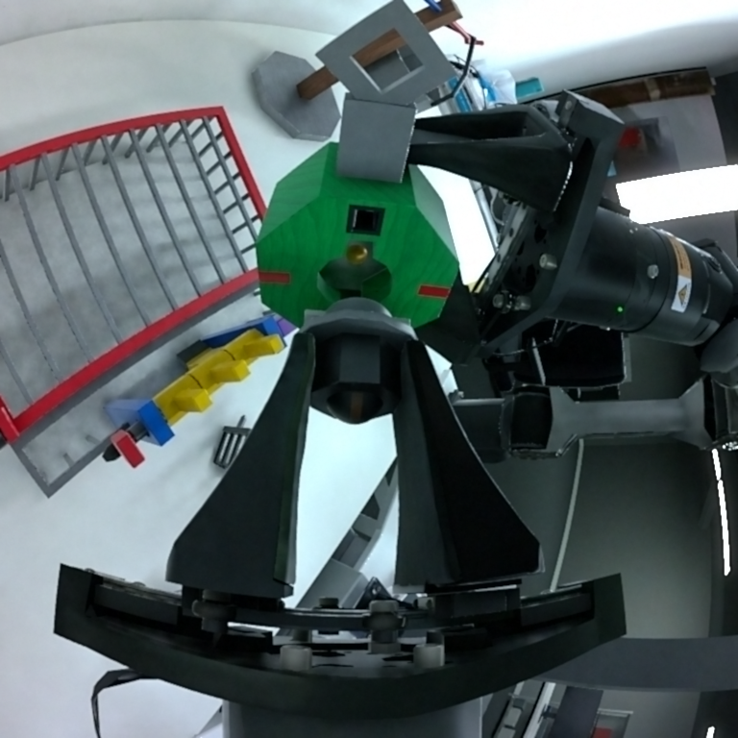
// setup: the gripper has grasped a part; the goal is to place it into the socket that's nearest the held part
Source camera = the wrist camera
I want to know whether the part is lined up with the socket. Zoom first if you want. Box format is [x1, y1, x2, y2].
[180, 190, 510, 520]
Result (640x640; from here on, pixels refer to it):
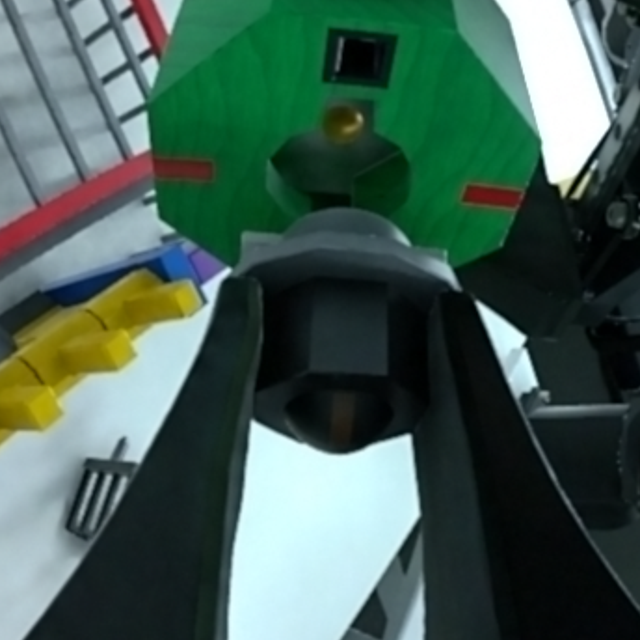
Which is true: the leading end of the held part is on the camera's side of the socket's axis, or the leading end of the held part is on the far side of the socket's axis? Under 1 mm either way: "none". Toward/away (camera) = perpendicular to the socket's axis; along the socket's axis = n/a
Far side
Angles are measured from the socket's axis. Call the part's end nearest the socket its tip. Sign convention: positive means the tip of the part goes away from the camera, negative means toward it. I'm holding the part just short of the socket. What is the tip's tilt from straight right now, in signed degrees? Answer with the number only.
-2
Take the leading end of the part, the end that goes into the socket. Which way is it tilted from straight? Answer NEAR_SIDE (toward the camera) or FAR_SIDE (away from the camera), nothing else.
NEAR_SIDE
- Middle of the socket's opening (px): (340, 179)
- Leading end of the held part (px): (343, 247)
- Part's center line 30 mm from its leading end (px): (338, 402)
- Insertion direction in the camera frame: [0.00, -0.84, 0.54]
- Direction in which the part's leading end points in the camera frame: [0.01, -0.86, 0.50]
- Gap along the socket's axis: 8.6 mm
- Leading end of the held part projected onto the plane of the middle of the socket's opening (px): (344, 211)
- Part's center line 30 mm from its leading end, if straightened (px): (341, 399)
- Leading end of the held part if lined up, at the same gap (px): (339, 215)
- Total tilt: 2 degrees
